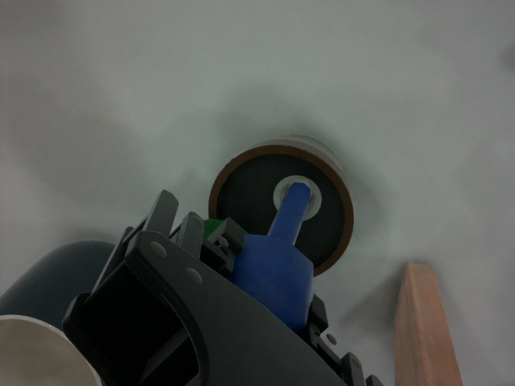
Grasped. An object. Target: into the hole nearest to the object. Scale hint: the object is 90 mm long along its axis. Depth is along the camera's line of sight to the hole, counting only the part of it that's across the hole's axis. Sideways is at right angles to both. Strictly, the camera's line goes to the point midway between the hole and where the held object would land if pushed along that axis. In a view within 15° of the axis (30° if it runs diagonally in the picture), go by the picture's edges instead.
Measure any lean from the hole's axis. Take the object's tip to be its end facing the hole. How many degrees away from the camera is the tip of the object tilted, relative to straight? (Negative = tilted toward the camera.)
-11°
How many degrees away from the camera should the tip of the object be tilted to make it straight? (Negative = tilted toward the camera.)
11°
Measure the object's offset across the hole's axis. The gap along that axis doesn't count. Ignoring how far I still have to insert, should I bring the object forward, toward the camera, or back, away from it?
I should bring it back.
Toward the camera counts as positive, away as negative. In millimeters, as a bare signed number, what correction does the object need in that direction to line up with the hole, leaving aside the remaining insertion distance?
-7.3
